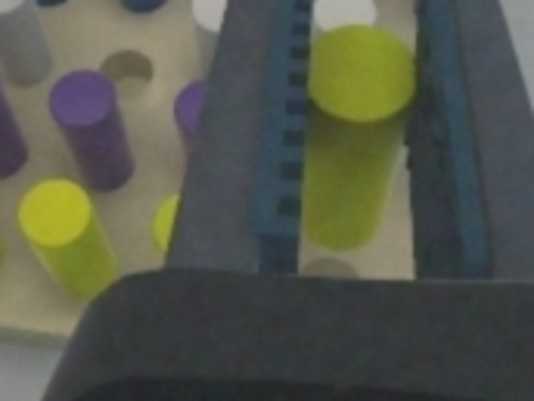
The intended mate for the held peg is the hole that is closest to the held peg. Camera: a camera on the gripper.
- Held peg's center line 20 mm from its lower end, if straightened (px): (347, 150)
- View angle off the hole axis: 20°
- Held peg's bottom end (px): (339, 211)
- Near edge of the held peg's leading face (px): (333, 252)
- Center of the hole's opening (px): (328, 288)
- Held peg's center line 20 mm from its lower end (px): (347, 151)
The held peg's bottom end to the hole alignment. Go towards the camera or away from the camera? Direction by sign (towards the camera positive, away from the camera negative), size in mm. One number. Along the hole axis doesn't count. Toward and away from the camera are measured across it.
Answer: -4.1
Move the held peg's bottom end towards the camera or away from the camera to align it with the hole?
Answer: Away
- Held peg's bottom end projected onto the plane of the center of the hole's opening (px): (325, 305)
